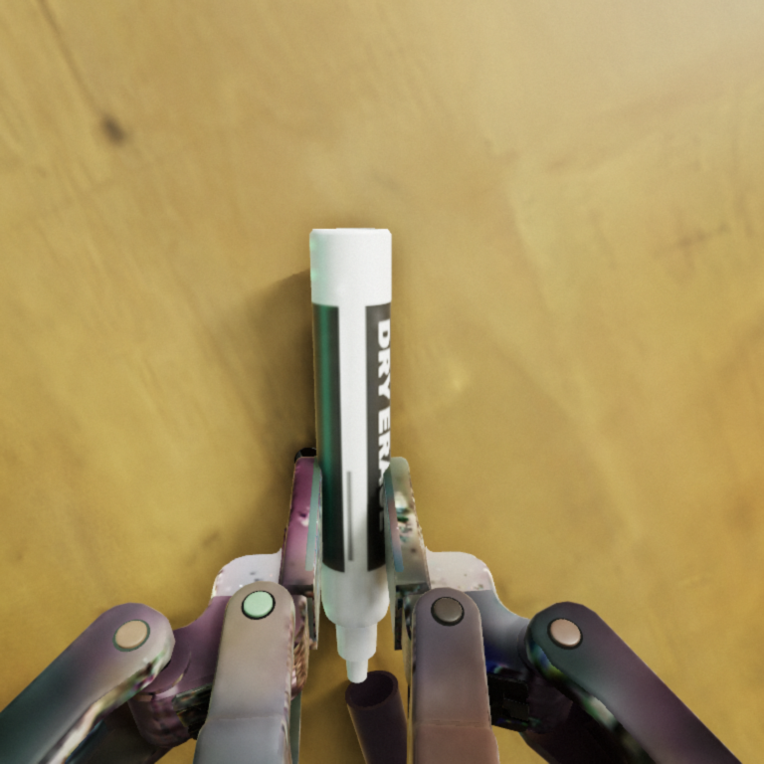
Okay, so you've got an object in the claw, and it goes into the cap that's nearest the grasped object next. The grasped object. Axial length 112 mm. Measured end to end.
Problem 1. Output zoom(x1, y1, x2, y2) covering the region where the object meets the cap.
zoom(270, 540, 460, 730)
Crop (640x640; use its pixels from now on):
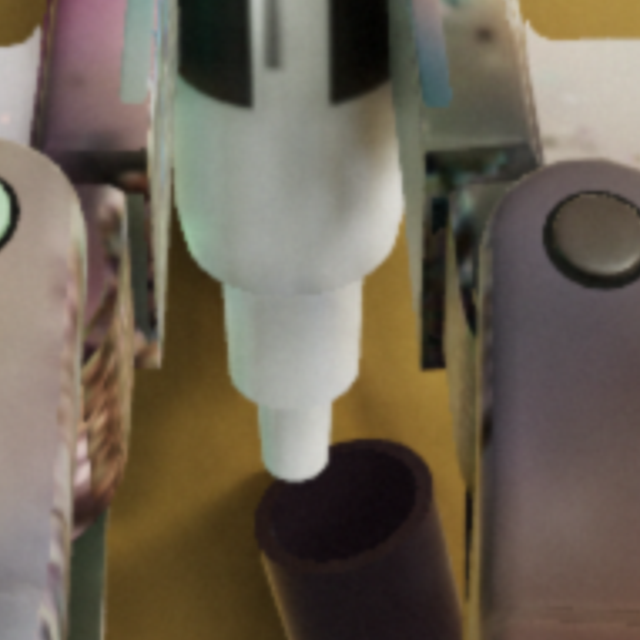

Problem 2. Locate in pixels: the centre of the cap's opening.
[343, 503]

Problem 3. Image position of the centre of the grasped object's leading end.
[295, 456]

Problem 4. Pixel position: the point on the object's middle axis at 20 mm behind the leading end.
[292, 231]

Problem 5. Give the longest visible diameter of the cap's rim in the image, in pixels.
154

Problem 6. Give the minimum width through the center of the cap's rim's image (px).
102

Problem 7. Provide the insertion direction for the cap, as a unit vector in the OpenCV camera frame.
[0.23, 0.95, 0.21]

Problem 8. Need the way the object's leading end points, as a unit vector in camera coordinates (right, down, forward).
[0.00, 0.96, 0.26]

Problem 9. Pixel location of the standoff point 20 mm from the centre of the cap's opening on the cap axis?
[282, 281]

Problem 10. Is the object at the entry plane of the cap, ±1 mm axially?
no

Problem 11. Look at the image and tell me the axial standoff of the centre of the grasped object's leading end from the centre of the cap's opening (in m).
0.0058

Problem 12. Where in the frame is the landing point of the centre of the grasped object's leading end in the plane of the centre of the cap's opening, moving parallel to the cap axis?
[313, 520]

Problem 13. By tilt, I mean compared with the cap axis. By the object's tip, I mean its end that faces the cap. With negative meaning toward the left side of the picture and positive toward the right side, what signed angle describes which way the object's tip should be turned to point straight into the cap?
+12°

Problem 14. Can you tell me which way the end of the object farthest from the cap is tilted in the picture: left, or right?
Right

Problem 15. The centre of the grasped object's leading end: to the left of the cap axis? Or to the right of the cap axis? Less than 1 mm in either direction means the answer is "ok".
left

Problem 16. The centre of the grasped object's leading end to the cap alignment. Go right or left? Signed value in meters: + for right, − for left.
0.0026

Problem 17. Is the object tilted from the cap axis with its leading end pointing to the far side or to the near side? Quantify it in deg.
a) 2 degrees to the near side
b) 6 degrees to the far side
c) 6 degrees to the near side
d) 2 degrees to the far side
b

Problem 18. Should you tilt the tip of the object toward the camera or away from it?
toward

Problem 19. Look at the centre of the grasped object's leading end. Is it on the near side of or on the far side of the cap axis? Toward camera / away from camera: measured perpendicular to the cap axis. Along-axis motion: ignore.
near side

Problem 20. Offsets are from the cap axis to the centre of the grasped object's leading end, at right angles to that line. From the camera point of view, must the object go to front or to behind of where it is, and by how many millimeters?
To behind, 0.6 mm

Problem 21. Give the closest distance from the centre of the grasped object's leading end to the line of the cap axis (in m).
0.0027
